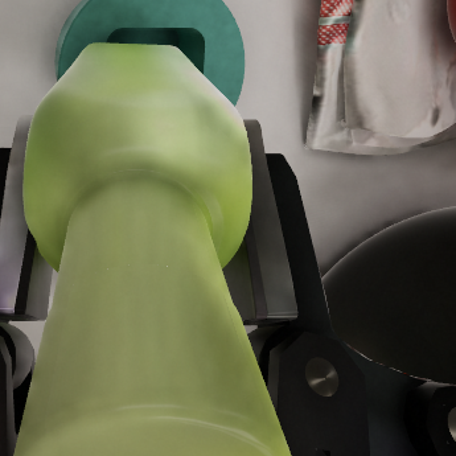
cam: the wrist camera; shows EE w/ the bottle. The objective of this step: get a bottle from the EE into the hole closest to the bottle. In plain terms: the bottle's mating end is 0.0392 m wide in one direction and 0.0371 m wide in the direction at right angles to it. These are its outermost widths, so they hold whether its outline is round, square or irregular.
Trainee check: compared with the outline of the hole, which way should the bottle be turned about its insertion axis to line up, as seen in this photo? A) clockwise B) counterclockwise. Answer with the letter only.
B

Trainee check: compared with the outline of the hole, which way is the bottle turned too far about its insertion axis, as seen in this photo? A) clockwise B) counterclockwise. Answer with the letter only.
A

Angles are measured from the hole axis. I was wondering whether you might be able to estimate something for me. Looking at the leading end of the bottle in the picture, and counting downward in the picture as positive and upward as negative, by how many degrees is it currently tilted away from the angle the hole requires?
-3°

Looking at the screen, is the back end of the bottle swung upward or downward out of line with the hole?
downward

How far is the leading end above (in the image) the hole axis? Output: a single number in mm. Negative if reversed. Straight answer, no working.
-4.7

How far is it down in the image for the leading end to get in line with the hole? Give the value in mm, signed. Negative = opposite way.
-4.7

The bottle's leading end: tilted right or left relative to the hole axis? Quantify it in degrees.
right, 12°

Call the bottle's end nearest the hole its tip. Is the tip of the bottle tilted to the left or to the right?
The tip is tilted to the right.
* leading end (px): (131, 93)
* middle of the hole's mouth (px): (156, 77)
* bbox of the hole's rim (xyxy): [105, 26, 207, 126]
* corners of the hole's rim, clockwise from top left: (105, 28), (207, 26), (200, 120), (107, 126)
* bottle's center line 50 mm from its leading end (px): (135, 144)
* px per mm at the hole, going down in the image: 2.5
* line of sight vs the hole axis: 19°
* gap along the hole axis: 6.4 mm
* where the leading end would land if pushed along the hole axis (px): (127, 89)
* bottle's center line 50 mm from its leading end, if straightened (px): (176, 134)
